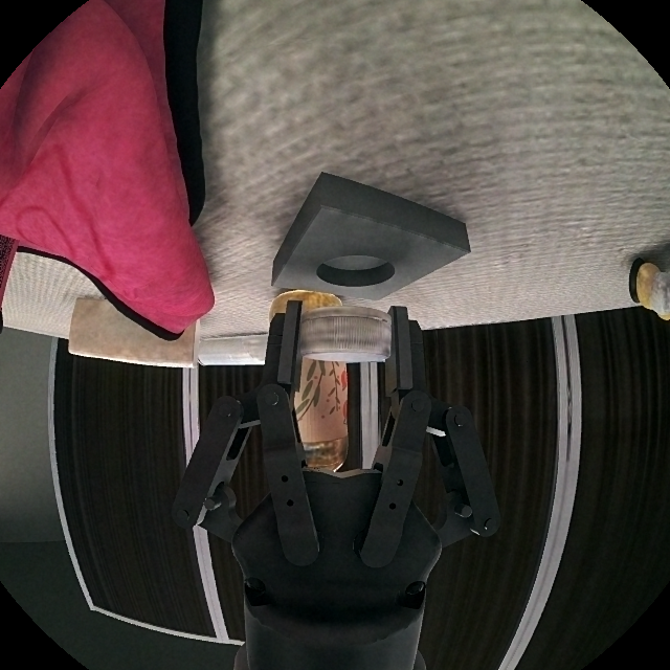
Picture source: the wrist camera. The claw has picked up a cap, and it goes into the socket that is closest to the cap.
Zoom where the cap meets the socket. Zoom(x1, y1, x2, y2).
zoom(220, 140, 460, 380)
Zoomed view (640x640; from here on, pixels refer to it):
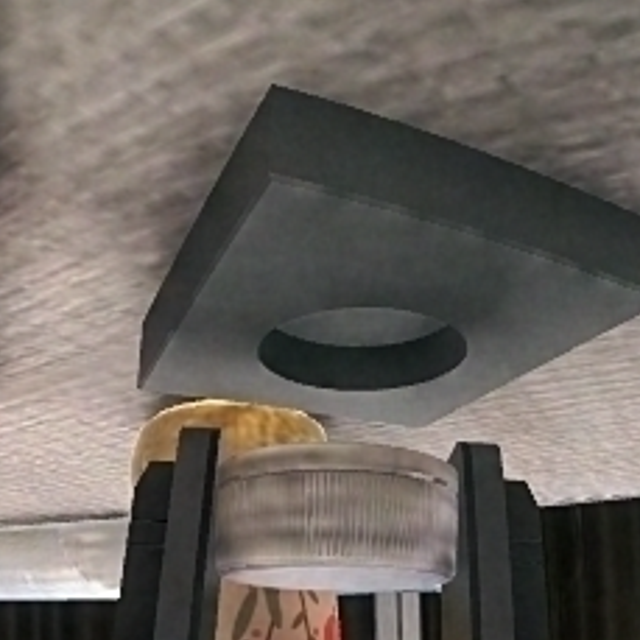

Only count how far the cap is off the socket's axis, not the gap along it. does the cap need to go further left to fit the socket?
no

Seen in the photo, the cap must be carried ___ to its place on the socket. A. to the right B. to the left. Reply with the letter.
A

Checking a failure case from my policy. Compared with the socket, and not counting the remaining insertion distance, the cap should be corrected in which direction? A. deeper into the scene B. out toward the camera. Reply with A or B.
A

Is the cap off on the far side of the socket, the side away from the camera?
No

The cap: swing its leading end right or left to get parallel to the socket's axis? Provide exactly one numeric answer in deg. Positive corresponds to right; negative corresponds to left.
-1
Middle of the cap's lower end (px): (337, 474)
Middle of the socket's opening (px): (362, 354)
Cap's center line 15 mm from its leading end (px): (335, 563)
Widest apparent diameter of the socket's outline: 209 px
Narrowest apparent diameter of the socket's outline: 83 px
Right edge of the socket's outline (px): (466, 354)
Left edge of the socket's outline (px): (258, 356)
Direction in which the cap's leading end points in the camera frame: [0.02, -0.98, 0.18]
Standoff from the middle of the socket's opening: 27.8 mm
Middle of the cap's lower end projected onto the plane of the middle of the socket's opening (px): (335, 324)
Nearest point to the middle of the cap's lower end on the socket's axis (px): (365, 493)
